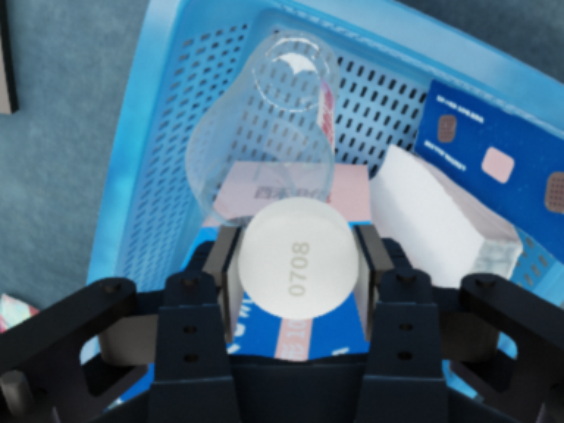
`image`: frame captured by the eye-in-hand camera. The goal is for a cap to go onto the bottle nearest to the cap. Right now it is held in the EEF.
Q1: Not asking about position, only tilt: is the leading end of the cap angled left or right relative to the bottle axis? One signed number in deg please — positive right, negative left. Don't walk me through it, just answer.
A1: -3
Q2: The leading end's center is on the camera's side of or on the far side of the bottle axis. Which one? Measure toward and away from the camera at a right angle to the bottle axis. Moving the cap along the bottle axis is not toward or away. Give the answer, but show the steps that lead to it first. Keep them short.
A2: Leading end at [298, 248], bottle at [239, 216]
Gap along the axis ≈ 4.9 mm
Pushed straight on, it lands at [300, 239]
Its miss has a component of 5.7 px away from the camera
Scale that way ≈ 2.42 px/mm
Offset = 5.7 / 2.42 = 2.4 mm
=> Far side
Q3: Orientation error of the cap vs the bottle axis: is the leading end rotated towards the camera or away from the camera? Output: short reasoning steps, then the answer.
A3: Leading end at [298, 248]
10 mm back along its center line: [298, 260]
If it were straight, that would be at [294, 267]
The difference has a component of 6.5 px towards the camera
At about 2.51 px/mm, that's 6.5 / 2.51 = 2.6 mm
Its tail end leans asin(2.6 / 10) = 15° that way, so its leading end points away from the camera
=> Away
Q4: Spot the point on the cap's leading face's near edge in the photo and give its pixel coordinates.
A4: [312, 197]
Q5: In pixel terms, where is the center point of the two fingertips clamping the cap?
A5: [298, 260]
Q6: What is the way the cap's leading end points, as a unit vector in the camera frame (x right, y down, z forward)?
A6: [0.02, -0.12, 0.99]
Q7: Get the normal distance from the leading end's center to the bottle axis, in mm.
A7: 21.3 mm
